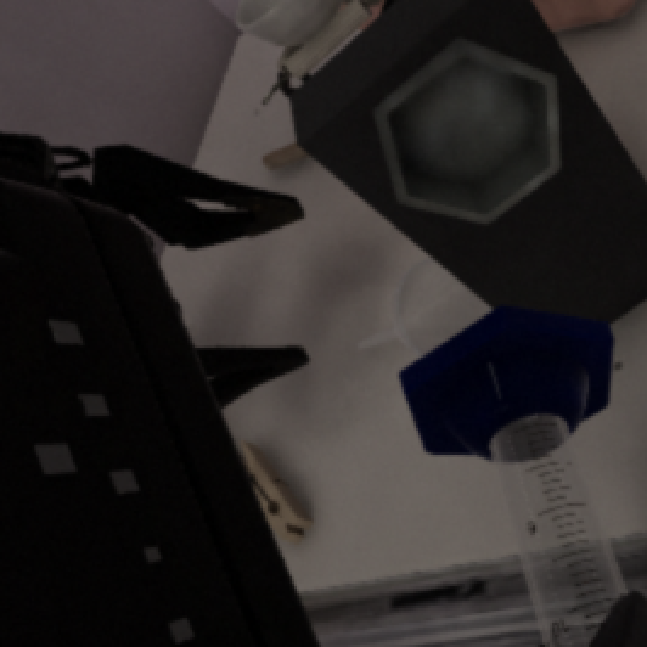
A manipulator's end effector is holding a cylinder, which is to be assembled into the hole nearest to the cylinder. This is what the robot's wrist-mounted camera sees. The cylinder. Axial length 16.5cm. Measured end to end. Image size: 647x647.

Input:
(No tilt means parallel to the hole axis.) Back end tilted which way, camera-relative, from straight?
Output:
Away from the camera.

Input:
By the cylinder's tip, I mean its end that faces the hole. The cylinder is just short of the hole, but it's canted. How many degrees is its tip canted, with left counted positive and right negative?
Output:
-3°

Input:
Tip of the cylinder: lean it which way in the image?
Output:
Left

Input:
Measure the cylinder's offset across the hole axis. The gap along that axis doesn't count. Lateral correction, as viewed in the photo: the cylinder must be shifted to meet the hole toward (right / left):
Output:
Right
